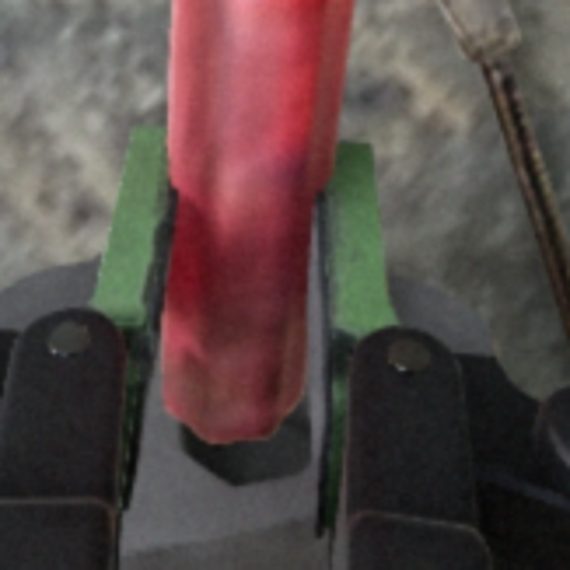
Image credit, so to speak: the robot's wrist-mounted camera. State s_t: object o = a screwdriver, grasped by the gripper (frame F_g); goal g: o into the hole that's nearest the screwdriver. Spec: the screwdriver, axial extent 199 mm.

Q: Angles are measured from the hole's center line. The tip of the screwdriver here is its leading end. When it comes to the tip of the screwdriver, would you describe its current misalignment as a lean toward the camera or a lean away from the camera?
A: Toward

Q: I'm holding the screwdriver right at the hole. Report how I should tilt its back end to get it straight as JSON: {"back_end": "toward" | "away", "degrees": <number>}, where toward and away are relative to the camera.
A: {"back_end": "toward", "degrees": 2}

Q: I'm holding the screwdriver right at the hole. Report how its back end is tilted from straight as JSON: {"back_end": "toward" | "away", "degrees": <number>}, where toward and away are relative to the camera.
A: {"back_end": "away", "degrees": 2}

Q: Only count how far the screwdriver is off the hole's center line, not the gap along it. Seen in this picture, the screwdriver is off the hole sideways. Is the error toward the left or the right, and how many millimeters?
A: Toward the left, 4 mm

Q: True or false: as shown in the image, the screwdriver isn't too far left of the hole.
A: False

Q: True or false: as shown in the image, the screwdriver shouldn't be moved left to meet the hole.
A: True

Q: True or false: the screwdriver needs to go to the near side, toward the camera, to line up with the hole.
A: False

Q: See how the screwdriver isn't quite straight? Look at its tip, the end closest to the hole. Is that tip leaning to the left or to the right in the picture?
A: Left

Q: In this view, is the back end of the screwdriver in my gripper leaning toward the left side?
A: No

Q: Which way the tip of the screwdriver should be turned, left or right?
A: It should be turned to the right.
